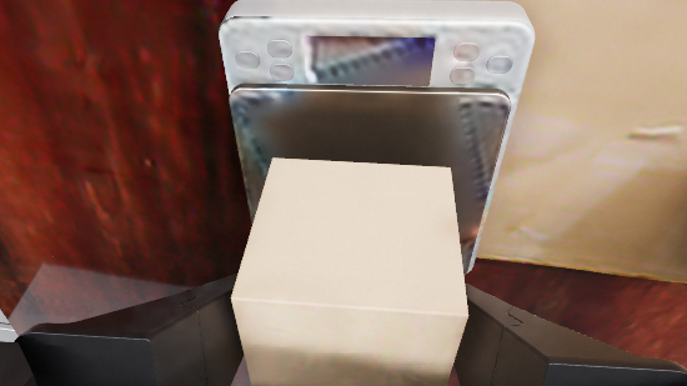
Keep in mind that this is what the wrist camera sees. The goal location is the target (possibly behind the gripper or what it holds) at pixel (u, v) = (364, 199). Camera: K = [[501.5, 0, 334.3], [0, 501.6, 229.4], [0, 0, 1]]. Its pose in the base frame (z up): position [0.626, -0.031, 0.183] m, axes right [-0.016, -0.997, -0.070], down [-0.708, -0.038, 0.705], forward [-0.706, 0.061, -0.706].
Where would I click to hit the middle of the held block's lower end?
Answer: (357, 226)

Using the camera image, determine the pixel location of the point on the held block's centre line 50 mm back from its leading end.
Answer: (348, 340)

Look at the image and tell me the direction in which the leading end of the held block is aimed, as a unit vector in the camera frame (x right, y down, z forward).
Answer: [0.09, -0.70, 0.71]

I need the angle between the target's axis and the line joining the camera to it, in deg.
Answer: 41°

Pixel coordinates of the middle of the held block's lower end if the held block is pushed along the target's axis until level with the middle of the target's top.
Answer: (359, 185)

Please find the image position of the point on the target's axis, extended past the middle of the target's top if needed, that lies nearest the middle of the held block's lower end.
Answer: (362, 239)

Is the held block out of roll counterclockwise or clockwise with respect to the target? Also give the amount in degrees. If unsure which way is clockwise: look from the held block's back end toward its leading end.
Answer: clockwise, 1°

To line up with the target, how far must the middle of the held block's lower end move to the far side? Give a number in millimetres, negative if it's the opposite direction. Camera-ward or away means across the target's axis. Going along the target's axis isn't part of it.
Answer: +7.2

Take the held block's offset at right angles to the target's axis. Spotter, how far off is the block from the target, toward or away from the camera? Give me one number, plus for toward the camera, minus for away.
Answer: +7.2 mm

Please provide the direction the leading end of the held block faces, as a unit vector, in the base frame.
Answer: [-0.01, -0.02, -1.00]

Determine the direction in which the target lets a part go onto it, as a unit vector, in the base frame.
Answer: [0.00, 0.00, -1.00]

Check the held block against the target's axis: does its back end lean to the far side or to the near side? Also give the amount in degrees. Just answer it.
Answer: 0°

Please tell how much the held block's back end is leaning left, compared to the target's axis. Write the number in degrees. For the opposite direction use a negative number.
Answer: +1

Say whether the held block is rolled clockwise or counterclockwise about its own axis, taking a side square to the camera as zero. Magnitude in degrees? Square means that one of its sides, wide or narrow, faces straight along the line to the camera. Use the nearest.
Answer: counterclockwise, 2°

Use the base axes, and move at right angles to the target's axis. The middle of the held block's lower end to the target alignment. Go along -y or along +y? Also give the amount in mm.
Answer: -y, 2.0 mm
